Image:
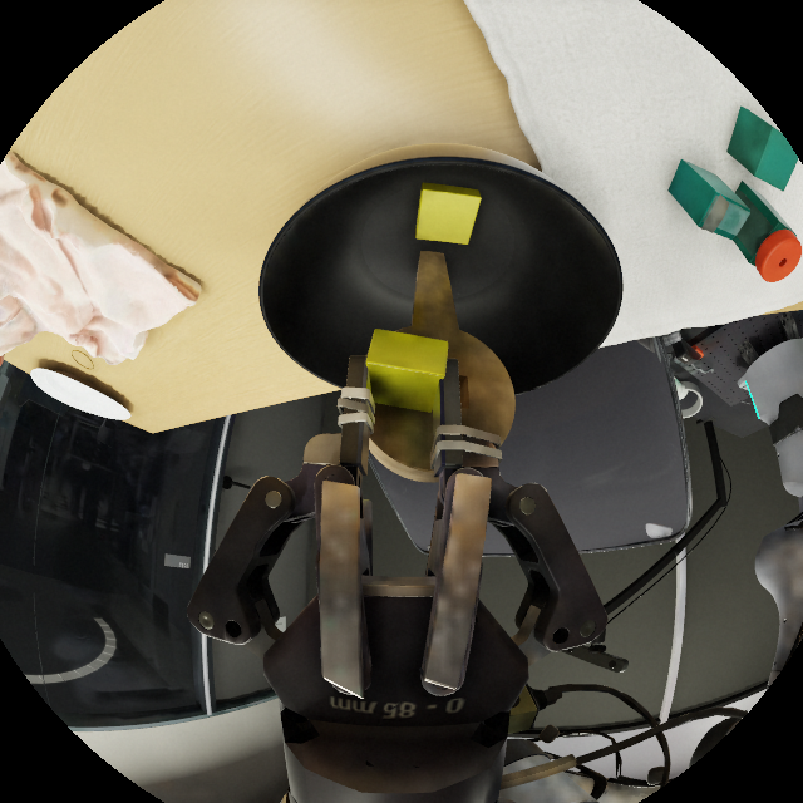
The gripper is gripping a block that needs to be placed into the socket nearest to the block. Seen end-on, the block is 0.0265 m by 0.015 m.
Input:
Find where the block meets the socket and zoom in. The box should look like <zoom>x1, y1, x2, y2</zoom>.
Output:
<zoom>280, 240, 510, 470</zoom>
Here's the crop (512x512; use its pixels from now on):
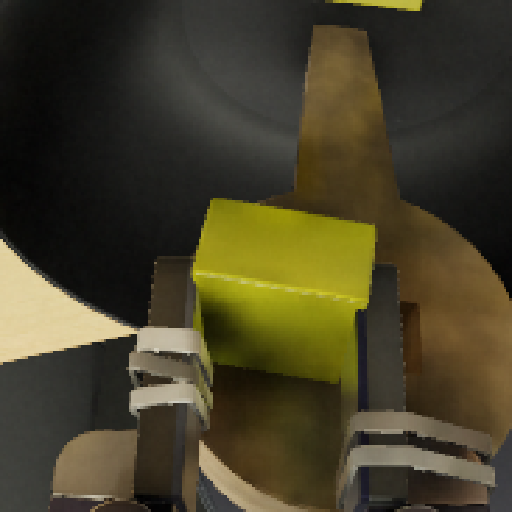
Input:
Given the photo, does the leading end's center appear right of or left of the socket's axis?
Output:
Left
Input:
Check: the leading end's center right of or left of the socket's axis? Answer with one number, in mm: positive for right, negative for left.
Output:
-14
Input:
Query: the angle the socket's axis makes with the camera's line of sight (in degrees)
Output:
28.1°
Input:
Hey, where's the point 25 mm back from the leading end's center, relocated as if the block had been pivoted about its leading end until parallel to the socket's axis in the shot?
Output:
[285, 268]
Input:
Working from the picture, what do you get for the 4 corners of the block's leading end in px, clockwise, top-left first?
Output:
[211, 291], [347, 315], [338, 385], [195, 360]
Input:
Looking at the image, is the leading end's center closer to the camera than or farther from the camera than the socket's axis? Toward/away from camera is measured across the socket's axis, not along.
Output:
Closer
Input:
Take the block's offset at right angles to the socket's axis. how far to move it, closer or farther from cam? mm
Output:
farther, 7 mm
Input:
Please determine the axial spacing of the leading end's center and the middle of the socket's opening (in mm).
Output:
2 mm
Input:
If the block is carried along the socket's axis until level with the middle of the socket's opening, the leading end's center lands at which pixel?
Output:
[272, 341]
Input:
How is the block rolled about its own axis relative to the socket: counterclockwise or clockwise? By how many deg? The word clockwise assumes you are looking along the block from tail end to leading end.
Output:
Clockwise, 7.8°
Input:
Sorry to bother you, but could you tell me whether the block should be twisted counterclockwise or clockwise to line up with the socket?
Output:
Counterclockwise
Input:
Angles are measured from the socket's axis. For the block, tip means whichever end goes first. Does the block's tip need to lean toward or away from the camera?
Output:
It needs to lean away from the camera.
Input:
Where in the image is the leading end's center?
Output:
[273, 337]
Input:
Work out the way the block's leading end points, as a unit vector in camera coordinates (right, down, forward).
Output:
[-0.07, 0.44, 0.90]
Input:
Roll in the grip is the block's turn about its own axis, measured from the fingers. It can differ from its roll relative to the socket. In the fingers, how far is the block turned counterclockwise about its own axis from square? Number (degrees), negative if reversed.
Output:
-8.1
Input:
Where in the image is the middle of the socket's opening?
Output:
[353, 333]
